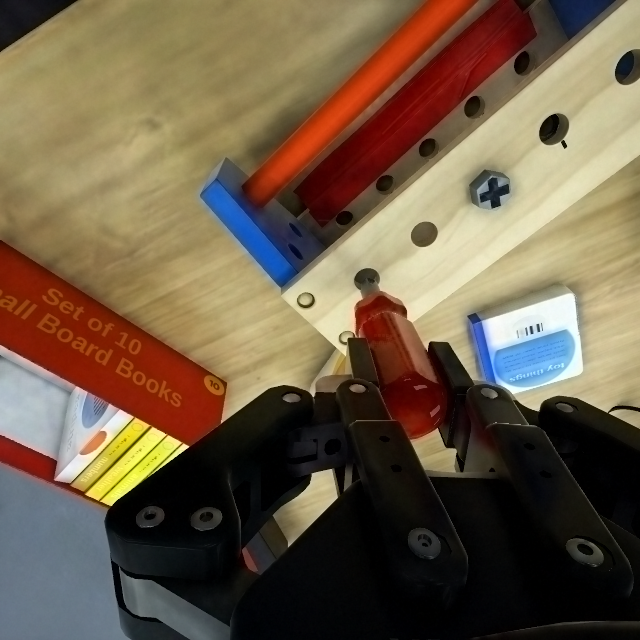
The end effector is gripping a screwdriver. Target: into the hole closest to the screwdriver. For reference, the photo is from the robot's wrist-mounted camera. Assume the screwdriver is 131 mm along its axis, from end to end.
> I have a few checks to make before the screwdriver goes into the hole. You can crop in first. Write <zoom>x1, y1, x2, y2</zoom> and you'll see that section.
<zoom>330, 230, 430, 330</zoom>
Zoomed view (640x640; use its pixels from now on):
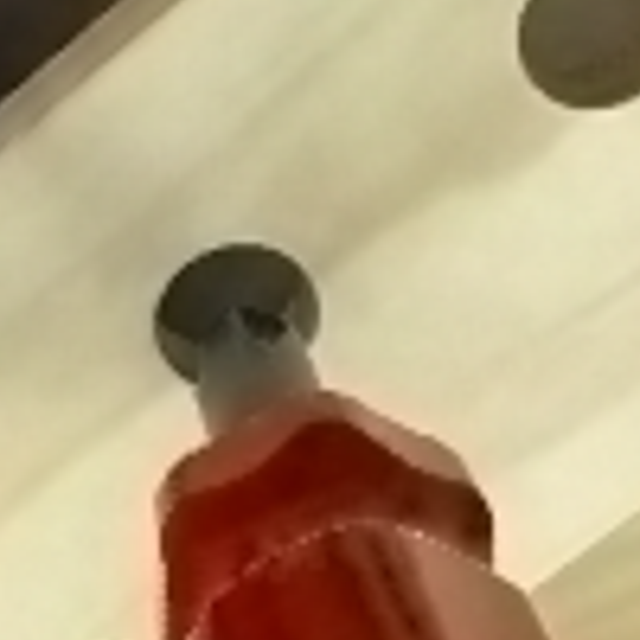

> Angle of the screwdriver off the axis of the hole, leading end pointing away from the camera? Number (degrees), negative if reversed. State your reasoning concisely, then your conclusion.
Leading end at (236, 327)
50 mm back along its center line: (307, 537)
If it were straight, that would be at (339, 629)
The difference has a component of 91.8 px toward the camera
At about 11.19 px/mm, that's 91.8 / 11.19 = 8.2 mm
Its back end leans asin(8.2 / 50) = 9° that way, so its leading end points away from the camera
Answer: 9

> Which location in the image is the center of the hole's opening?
(237, 319)

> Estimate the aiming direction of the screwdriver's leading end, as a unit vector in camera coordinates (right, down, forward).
[-0.01, -0.39, 0.92]

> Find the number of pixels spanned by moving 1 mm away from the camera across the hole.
9.8

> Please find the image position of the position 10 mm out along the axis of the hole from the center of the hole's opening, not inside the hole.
(255, 371)

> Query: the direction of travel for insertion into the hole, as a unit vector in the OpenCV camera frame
[-0.07, -0.52, 0.85]

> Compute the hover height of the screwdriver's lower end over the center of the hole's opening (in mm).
2.4 mm

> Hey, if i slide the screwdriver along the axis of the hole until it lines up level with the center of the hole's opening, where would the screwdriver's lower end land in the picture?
(232, 316)
